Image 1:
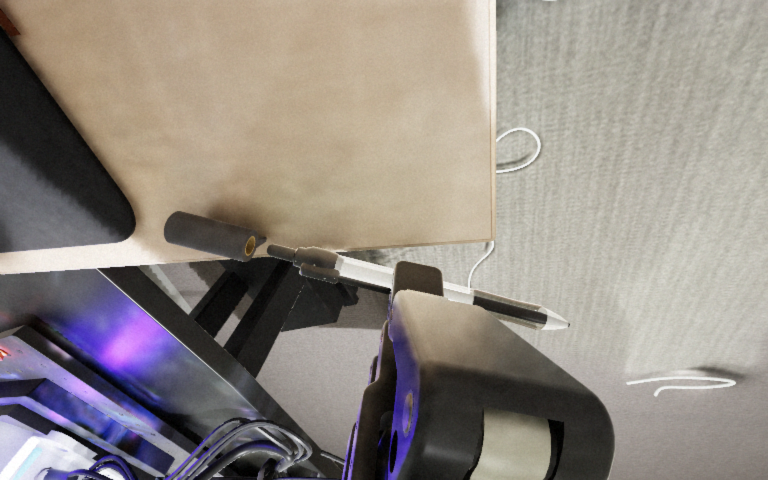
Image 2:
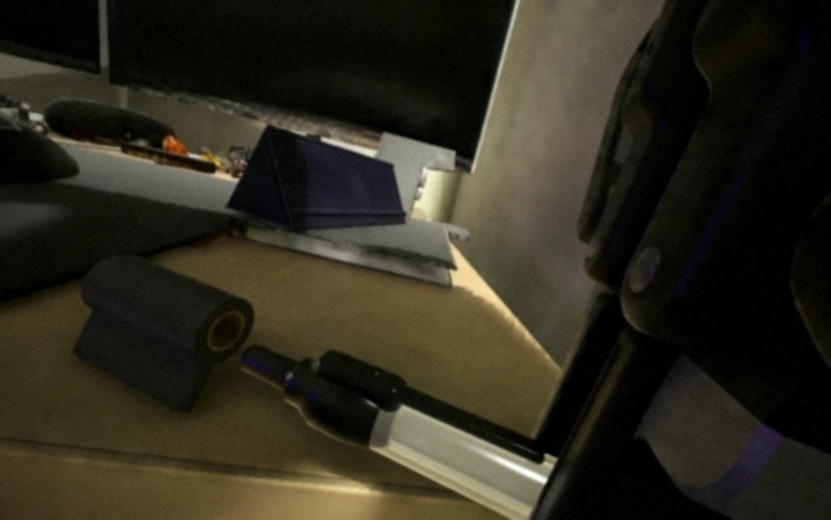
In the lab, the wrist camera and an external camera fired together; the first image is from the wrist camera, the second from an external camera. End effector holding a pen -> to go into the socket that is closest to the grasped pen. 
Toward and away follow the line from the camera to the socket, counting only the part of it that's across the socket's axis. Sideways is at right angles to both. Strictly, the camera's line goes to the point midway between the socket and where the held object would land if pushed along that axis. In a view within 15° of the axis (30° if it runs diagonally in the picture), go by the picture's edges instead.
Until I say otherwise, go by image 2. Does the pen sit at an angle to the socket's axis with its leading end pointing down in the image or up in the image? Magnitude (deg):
0 degrees

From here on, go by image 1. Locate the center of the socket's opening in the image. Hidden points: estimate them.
(250, 245)

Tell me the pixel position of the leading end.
(268, 249)

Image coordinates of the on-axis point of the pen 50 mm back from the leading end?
(372, 275)

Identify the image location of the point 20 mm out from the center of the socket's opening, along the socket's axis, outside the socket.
(292, 256)

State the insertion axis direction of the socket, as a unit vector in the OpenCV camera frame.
[-0.97, -0.24, 0.01]

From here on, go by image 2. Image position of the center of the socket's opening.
(227, 330)

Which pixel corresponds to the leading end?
(247, 354)

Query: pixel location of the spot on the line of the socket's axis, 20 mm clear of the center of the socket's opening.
(300, 363)

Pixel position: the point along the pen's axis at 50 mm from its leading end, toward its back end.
(471, 459)

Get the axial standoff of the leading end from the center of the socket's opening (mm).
8 mm

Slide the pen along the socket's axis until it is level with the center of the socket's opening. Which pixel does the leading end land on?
(220, 342)

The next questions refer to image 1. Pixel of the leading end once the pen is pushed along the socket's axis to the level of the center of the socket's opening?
(252, 245)
